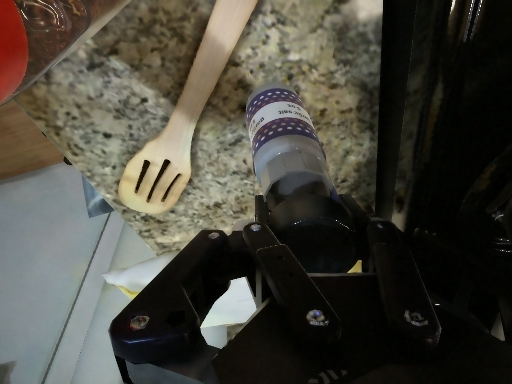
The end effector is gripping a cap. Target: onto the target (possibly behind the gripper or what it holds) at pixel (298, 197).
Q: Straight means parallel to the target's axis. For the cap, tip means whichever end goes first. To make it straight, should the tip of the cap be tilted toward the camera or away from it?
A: The tip should be tilted 11° toward the camera.
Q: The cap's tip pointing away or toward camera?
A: away
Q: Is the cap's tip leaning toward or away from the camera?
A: It's leaning away from the camera.
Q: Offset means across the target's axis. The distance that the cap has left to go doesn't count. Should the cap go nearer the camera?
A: Yes
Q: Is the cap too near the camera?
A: No
